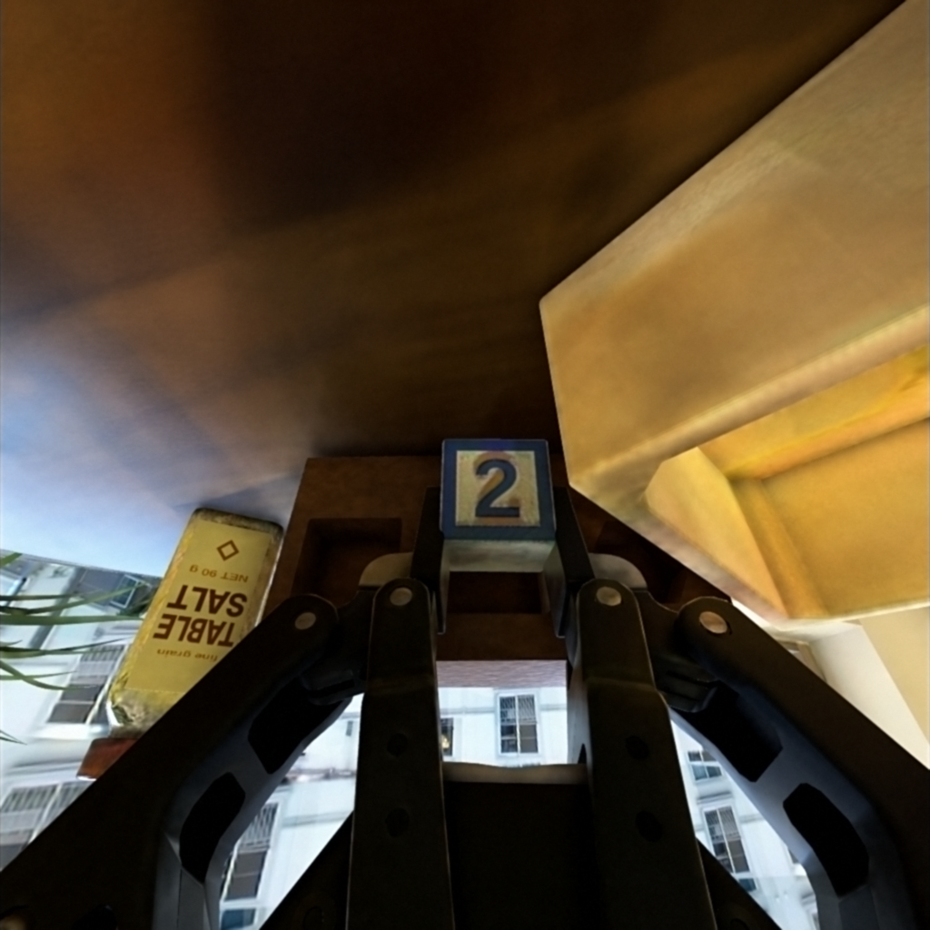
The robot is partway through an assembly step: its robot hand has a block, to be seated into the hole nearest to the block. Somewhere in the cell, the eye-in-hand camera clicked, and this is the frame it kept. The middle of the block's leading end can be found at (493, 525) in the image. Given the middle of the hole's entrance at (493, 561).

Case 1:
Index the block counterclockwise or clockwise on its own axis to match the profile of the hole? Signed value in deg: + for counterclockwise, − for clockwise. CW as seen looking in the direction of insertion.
0.6
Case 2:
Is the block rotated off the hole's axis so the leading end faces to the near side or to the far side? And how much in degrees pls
Far side, 9.2 deg
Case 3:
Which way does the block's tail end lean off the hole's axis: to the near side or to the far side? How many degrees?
Near side, 9.2 deg
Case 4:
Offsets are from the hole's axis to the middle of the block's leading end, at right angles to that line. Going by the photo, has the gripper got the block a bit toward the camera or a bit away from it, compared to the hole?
A bit away from the camera, 8.1 mm.
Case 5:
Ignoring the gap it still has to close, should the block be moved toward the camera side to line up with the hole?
Yes
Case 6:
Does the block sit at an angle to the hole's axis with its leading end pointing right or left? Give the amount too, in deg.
Left, 1.0 deg
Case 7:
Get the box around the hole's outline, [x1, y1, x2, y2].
[440, 515, 550, 614]
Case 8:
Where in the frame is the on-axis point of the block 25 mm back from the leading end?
(497, 494)
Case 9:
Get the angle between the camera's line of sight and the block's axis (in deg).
20.3 deg
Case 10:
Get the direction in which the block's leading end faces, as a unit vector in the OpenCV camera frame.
[0.02, 0.47, 0.88]
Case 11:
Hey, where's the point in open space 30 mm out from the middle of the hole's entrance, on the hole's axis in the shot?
(495, 515)
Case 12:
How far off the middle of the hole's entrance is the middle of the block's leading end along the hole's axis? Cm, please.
0.96 cm
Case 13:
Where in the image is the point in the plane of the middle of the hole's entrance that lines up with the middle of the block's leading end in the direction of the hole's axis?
(493, 539)
